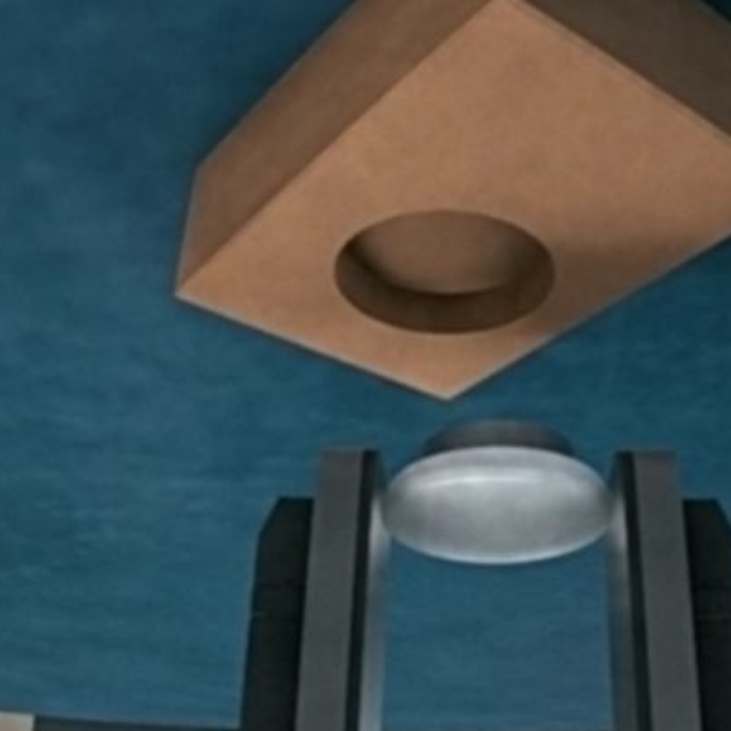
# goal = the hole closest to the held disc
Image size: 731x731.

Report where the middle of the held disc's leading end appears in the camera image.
[496, 455]

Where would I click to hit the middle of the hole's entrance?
[444, 277]

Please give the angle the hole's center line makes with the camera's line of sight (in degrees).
56°

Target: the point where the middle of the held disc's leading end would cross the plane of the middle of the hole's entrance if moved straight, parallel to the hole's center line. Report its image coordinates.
[494, 285]

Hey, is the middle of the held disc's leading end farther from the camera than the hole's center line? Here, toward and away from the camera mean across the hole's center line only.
yes
